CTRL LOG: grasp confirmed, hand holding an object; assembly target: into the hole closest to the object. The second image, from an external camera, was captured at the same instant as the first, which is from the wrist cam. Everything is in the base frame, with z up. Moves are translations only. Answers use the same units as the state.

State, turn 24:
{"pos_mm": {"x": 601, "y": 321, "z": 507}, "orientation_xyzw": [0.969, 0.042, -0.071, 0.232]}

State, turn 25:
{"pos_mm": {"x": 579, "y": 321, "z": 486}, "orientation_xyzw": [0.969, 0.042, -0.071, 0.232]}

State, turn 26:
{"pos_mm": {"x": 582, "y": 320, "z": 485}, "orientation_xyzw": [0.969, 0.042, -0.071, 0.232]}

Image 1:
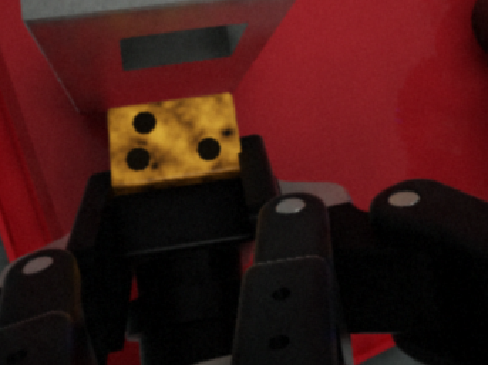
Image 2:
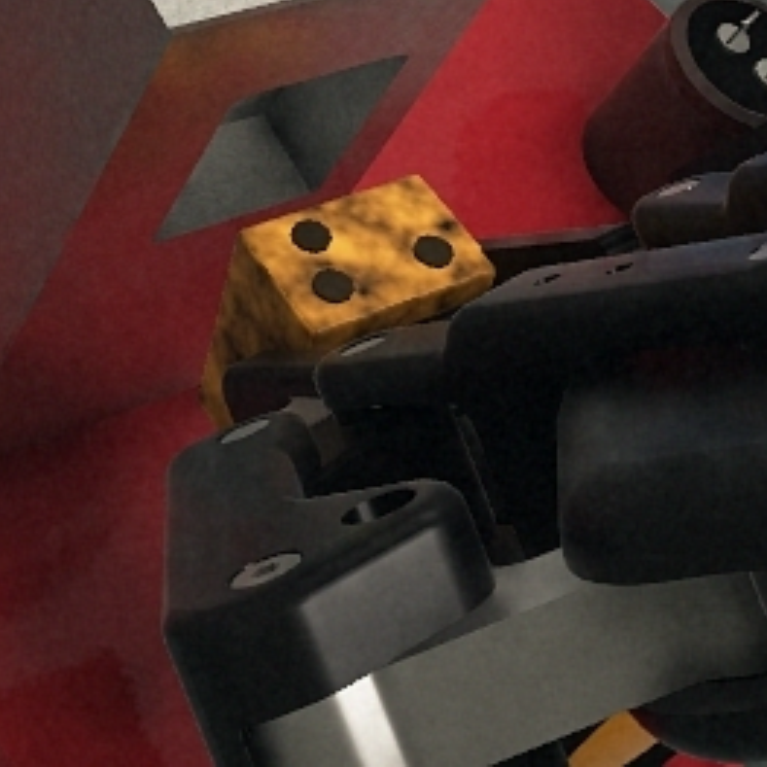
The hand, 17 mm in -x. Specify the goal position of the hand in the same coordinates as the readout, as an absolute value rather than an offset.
{"x": 565, "y": 320, "z": 485}

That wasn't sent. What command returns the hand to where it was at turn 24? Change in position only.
{"x": 19, "y": 1, "z": 22}

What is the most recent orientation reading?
[0.969, 0.042, -0.071, 0.232]
